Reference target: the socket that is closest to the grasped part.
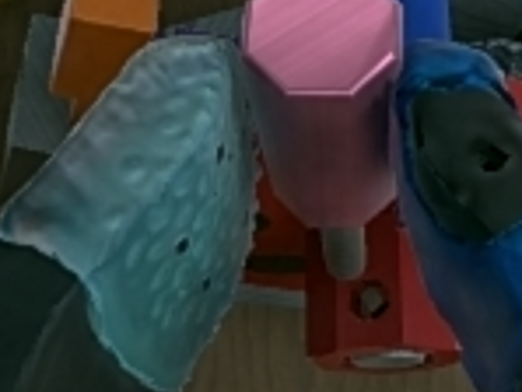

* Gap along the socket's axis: 1.22 cm
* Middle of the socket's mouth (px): (369, 299)
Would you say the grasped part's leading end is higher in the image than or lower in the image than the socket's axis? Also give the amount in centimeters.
0.15 cm higher
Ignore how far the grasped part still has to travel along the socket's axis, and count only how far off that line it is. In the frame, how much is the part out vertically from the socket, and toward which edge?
1.5 mm, toward the top edge
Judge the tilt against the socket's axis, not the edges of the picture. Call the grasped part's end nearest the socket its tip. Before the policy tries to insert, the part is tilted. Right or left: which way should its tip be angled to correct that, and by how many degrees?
Right, 12 degrees
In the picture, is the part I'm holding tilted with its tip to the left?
Yes
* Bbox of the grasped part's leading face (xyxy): [328, 250, 363, 283]
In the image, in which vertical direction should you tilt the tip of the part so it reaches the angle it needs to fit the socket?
Up
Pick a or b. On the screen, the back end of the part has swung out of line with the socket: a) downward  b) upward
b
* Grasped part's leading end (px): (346, 266)
